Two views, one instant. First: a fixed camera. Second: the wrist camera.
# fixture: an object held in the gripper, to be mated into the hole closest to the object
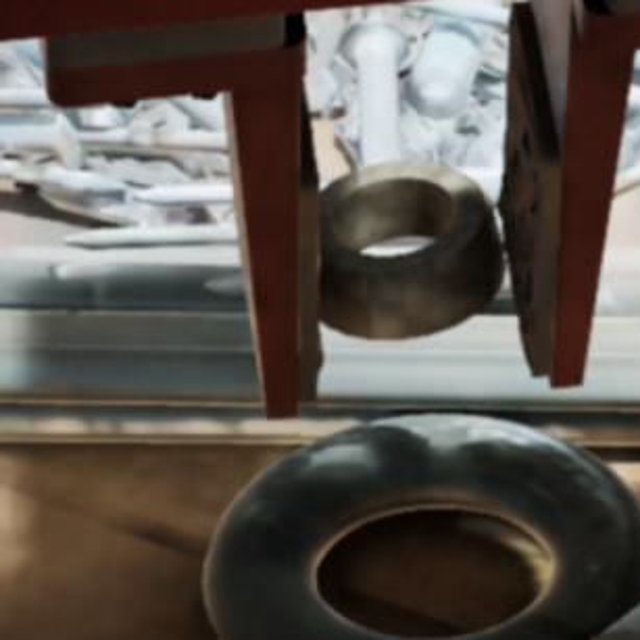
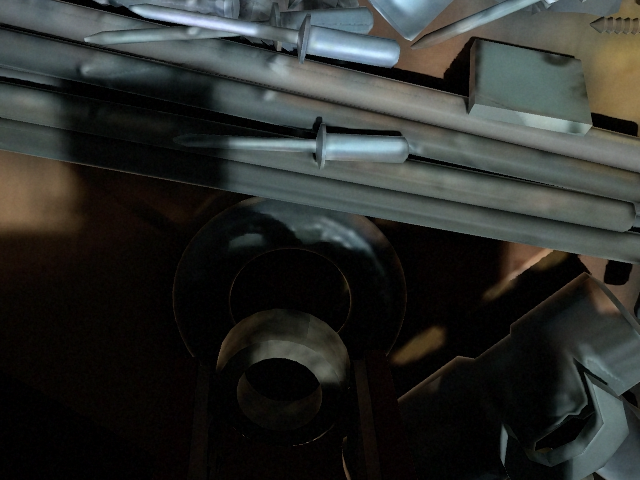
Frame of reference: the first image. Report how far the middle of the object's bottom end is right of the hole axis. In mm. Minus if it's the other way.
-1.7
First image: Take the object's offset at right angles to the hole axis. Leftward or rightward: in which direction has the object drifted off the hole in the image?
Leftward
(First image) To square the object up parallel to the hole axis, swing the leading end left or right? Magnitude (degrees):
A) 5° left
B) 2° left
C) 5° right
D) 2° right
A
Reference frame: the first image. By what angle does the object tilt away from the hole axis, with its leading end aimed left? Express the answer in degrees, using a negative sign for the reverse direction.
-5
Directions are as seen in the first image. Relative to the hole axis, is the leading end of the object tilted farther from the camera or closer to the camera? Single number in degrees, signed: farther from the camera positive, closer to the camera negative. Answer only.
-1
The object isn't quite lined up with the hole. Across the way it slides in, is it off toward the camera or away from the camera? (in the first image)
away
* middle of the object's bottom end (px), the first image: (403,275)
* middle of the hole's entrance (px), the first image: (432,540)
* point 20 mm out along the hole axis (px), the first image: (425,403)
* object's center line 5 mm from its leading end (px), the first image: (397,240)
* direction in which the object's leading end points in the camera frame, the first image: [0.09, 0.78, 0.62]
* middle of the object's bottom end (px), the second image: (284,367)
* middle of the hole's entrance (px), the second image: (290,312)
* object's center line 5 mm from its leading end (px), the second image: (281,383)
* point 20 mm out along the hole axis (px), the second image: (290,362)
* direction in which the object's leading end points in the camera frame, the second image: [0.05, -0.37, 0.93]
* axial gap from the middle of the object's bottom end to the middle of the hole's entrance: 32.6 mm
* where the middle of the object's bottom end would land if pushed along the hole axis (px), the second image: (285,283)
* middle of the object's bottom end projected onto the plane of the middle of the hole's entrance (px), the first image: (415,502)
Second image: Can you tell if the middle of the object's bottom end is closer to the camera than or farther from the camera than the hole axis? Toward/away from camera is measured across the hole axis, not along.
closer
